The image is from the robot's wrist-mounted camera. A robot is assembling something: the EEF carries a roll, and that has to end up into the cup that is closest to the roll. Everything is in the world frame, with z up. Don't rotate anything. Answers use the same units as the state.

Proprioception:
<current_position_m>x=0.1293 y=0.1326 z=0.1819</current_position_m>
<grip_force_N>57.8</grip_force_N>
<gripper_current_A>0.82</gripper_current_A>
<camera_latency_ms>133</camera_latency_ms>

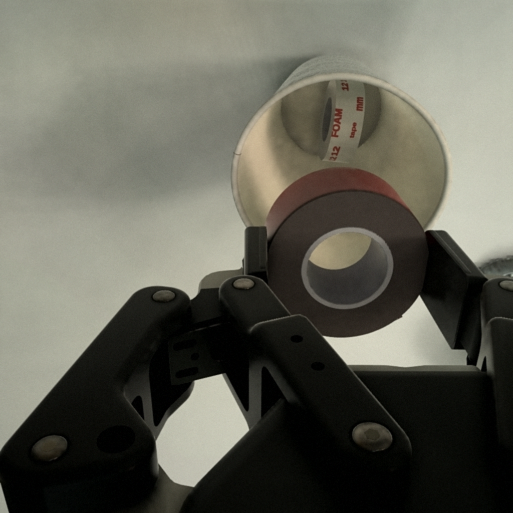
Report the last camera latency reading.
133 ms
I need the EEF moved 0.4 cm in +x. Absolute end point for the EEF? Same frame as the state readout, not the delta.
x=0.1333 y=0.1326 z=0.1819
